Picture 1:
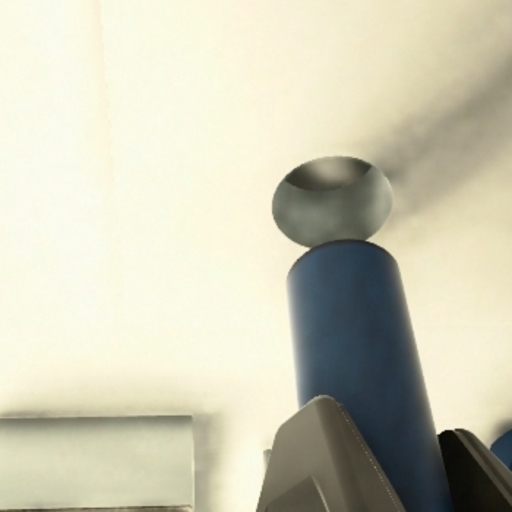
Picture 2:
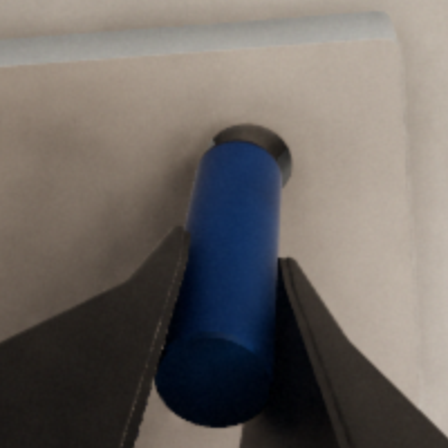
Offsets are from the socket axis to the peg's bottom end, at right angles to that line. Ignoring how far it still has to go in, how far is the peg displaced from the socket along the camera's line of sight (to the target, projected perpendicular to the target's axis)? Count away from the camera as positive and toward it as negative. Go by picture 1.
+4 mm
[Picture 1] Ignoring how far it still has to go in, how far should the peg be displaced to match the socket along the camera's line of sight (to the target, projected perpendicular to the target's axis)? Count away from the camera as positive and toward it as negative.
-4 mm
